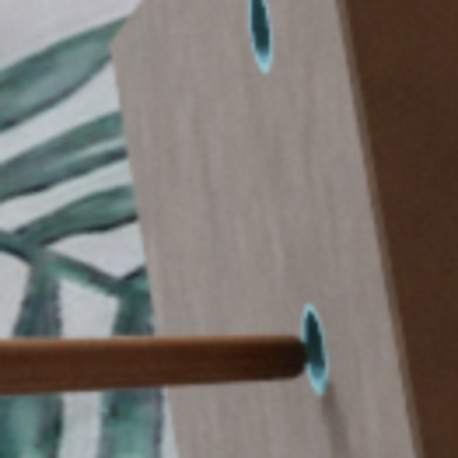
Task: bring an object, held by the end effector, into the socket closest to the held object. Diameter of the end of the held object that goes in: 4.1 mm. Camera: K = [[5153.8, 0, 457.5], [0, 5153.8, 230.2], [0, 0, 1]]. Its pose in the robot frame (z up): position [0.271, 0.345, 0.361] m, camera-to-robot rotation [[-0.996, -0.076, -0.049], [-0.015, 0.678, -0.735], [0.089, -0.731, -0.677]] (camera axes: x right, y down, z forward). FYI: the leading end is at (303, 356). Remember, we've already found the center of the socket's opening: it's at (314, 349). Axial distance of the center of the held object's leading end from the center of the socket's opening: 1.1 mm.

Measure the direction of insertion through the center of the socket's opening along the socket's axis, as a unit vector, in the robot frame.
[-0.96, -0.29, 0.00]
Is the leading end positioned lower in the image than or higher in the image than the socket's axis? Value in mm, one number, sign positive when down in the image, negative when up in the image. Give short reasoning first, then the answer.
Leading end at (303, 356), socket at (314, 349)
Gap along the axis ≈ 1.1 mm
Pushed straight in, it lands at (315, 354)
Its miss has a component of 5.6 px down in the image
Scale that way ≈ 12.41 px/mm
Offset = 5.6 / 12.41 = 0.5 mm
Final answer: 0.5
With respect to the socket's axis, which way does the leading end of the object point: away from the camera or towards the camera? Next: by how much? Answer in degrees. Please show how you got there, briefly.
If it were straight, the object would be seen about 77° from end-on
It's seen about 64° from end-on
Its back end leans 77 - 64 = 13° towards the camera, so its leading end points away from the camera
Final answer: 13 degrees away
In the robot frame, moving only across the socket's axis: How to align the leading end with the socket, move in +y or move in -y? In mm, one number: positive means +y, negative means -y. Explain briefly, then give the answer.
Move down in the image ≈ -0.5 mm, along [-0.21, 0.68, -0.70]
Move away from the camera ≈ 0.2 mm, along [0.20, -0.67, -0.72]
y: -0.5 × 0.68 + 0.2 × -0.67 = -0.5 mm
Final answer: -0.5
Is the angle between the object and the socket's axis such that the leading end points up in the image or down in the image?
Down
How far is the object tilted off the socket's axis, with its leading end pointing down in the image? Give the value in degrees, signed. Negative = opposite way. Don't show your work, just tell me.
5
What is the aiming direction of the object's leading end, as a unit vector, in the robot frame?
[-0.90, -0.37, -0.22]
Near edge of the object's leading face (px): (312, 355)
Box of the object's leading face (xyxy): [293, 333, 312, 379]
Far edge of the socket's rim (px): (306, 350)
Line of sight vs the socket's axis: 77 degrees
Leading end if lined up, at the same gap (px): (301, 350)
